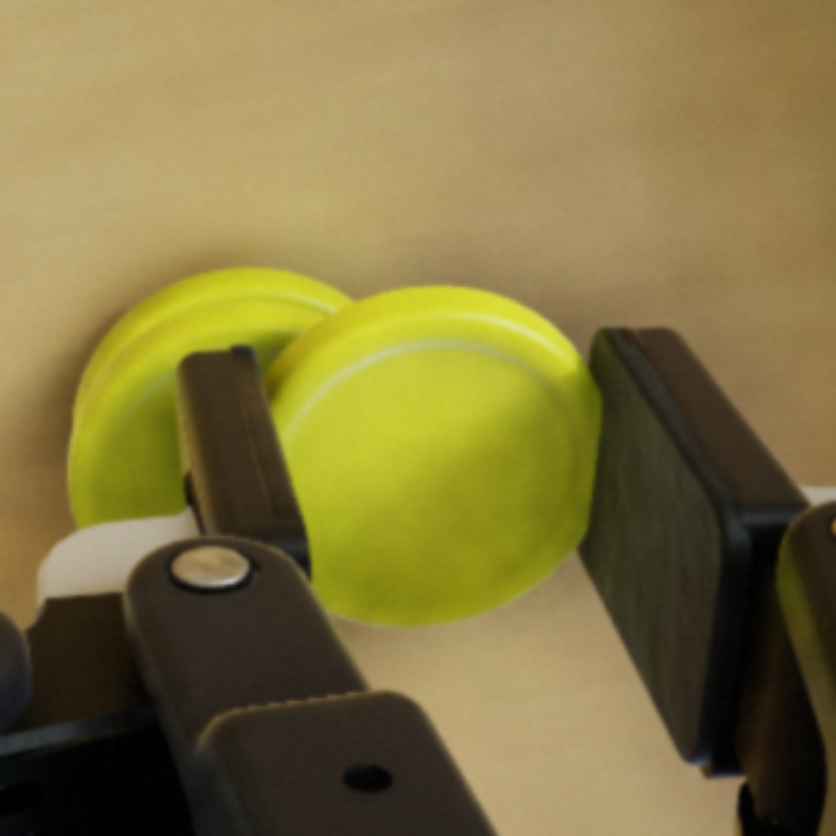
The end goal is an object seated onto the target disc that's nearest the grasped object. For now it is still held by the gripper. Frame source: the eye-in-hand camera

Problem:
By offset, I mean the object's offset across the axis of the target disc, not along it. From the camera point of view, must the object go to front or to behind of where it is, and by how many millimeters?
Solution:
To behind, 1 mm
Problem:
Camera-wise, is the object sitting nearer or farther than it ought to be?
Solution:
nearer
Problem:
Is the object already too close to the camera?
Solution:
Yes
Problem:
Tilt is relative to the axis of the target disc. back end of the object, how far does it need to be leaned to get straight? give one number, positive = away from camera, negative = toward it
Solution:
-3.4°
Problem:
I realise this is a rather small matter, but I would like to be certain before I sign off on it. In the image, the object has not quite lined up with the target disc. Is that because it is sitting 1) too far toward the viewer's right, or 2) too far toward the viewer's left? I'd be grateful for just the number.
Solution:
1
